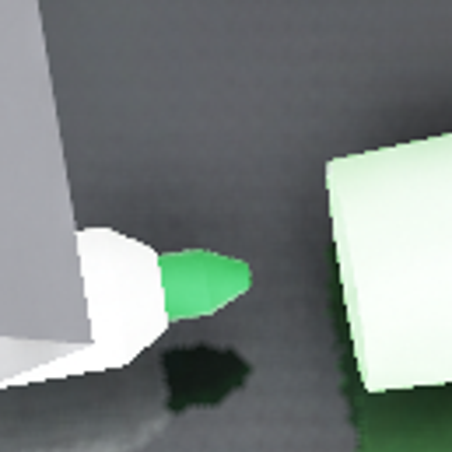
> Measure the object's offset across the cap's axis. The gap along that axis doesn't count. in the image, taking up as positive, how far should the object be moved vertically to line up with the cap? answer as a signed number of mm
-1 mm
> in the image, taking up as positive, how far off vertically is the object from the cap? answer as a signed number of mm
+1 mm
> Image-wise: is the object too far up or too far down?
Too far up
